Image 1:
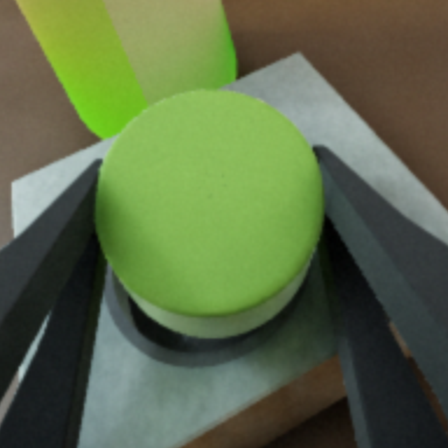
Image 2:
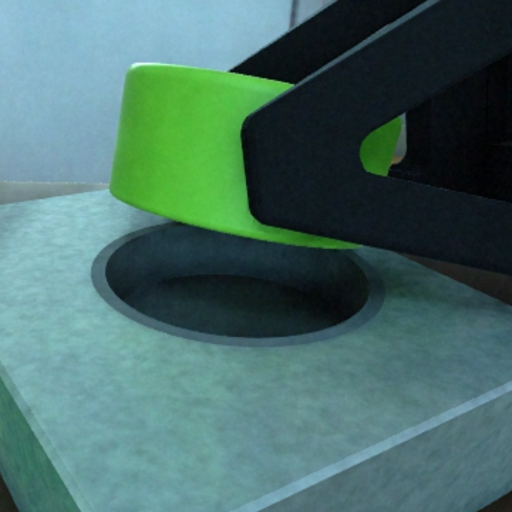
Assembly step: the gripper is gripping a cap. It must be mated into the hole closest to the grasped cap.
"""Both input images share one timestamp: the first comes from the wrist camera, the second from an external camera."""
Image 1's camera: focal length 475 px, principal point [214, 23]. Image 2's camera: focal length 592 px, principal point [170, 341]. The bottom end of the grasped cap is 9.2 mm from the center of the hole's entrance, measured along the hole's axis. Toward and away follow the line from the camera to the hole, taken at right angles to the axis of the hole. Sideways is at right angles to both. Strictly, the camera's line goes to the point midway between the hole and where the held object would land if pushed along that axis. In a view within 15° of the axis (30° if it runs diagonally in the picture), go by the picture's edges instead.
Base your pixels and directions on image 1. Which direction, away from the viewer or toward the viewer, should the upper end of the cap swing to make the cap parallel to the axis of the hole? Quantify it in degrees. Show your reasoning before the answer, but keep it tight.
Bottom at [212, 221]
20 mm back along its center line: [208, 186]
If it were straight, that would be at [192, 172]
The difference has a component of 18.1 px toward the viewer
At about 3.86 px/mm, that's 18.1 / 3.86 = 4.7 mm
Its upper end leans asin(4.7 / 20) = 14° that way, so its bottom points away from the viewer
So: Away, 14 degrees
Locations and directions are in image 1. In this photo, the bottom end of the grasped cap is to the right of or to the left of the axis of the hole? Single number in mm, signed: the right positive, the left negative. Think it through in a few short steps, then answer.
Bottom at [212, 221], hole at [204, 241]
Gap along the axis ≈ 9.2 mm
Pushed straight in, it lands at [220, 240]
Its miss has a component of 14.9 px to the right
Scale that way ≈ 4.0 px/mm
Offset = 14.9 / 4.0 = 3.7 mm
So: 3.7
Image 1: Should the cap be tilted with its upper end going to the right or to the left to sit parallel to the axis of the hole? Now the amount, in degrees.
Left, 5 degrees
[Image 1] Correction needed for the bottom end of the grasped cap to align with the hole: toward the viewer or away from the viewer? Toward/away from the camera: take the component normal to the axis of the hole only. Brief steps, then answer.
Image 1: bottom at [212, 221], hole at [204, 241]
Image 2: bottom at [236, 216], hole at [235, 270]
Let g be the gap along the axis, d the offset away from image 1's camera, and s the offset to the right in image 1
s ≈ 3.7 mm
In image 1 it looks 3.1 mm out along the axis: 0.52 g + 0.86 d - 0.02 s = 3.1
In image 2 it looks 10.0 mm out along the axis: 0.91 g - 0.26 d + 0.33 s = 10.0
Solving: g = 9.1 mm, d = -1.8 mm
So: Away
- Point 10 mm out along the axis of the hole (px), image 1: [195, 220]
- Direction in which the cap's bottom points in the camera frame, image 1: [0.04, 0.67, 0.74]
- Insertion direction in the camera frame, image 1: [0.21, 0.78, 0.59]
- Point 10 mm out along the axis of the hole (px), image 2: [240, 219]
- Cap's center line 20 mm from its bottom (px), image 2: [260, 103]
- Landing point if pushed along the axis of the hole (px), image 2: [231, 261]
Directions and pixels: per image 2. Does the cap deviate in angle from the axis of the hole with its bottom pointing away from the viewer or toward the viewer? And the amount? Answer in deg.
Toward, 13 degrees
